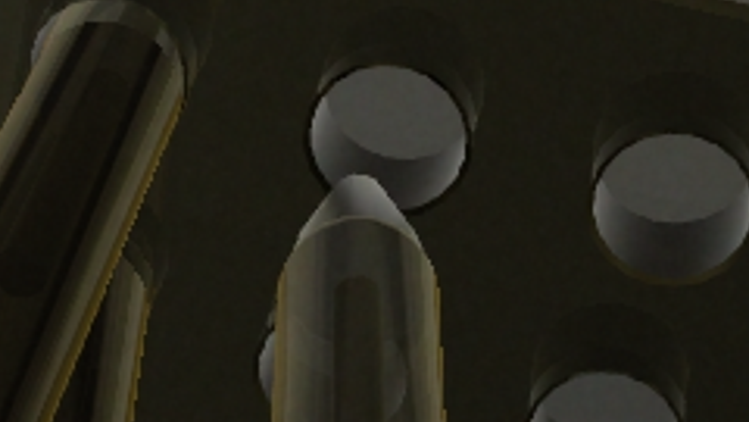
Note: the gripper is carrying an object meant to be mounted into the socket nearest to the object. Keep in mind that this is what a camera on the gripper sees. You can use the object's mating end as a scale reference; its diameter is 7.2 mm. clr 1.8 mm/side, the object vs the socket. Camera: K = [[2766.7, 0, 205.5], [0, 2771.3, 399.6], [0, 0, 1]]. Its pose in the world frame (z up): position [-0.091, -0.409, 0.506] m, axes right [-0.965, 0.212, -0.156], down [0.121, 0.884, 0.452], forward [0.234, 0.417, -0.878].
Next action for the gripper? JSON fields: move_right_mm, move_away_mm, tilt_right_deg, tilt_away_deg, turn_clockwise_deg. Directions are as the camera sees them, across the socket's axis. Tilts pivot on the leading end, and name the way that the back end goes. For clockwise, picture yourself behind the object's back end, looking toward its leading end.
{"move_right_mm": 1.1, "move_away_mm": -4.1, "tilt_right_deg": -6, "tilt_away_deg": 1, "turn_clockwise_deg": 0}
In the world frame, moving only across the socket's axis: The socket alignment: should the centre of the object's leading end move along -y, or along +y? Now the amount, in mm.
-y, 3 mm
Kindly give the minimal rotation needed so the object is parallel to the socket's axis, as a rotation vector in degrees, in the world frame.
[2, 6, 0]
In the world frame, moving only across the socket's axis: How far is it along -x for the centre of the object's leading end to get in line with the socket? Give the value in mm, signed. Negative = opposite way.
3
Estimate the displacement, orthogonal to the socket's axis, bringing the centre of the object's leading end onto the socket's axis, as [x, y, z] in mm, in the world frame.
[-2.7, -3.3, 0.0]
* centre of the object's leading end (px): [357, 193]
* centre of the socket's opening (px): [387, 140]
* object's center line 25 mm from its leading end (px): [357, 351]
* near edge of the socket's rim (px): [407, 69]
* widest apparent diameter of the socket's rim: 156 px
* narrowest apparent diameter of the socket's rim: 144 px
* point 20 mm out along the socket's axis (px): [357, 256]
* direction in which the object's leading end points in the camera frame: [0.05, -0.46, 0.89]
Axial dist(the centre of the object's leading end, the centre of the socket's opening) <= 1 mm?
yes
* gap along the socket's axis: 1 mm
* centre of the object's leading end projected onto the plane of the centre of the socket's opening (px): [358, 189]
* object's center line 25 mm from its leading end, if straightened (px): [314, 347]
